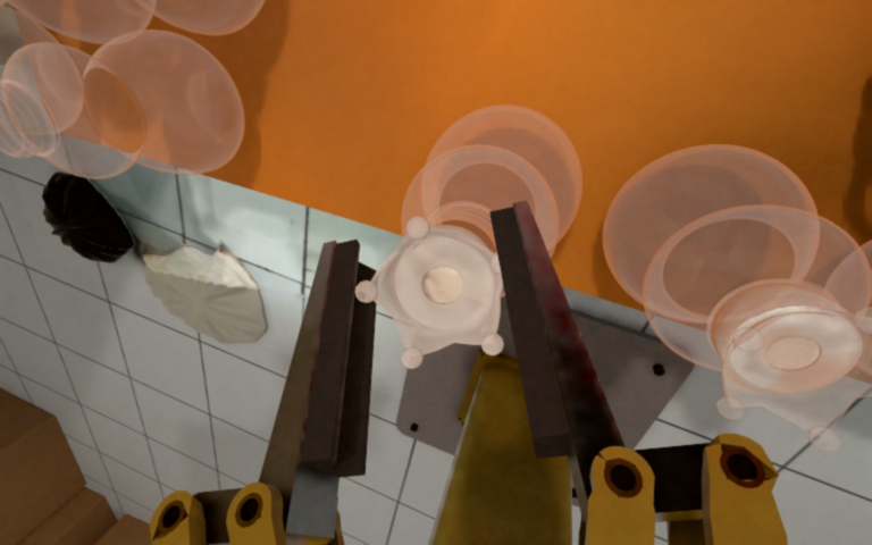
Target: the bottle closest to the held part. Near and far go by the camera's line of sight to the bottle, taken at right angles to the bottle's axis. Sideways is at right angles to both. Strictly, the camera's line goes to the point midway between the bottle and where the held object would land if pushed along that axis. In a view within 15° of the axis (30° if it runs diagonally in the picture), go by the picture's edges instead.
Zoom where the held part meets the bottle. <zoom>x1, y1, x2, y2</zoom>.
<zoom>370, 190, 540, 360</zoom>
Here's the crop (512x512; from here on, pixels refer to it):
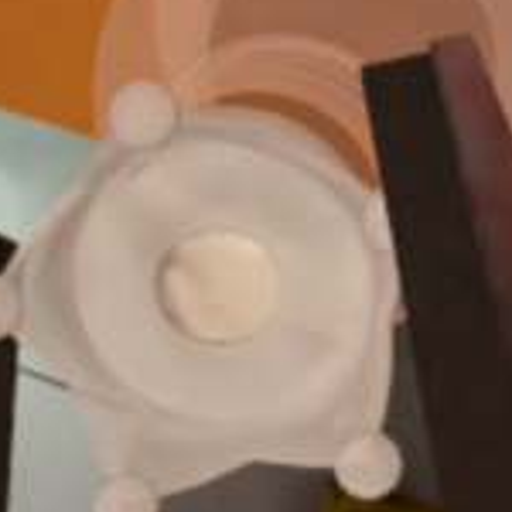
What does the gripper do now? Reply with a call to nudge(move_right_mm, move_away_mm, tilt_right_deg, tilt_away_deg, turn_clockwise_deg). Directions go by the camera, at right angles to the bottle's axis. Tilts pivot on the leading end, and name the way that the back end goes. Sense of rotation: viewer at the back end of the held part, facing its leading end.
nudge(0.7, -4.6, -4, 14, 0)
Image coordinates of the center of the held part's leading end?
(229, 251)
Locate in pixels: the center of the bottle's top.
(261, 209)
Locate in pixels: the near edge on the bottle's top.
(329, 99)
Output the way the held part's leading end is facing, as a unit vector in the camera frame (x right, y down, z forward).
[0.13, -0.29, 0.95]
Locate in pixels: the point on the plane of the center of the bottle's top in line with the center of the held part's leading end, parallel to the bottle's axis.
(241, 231)
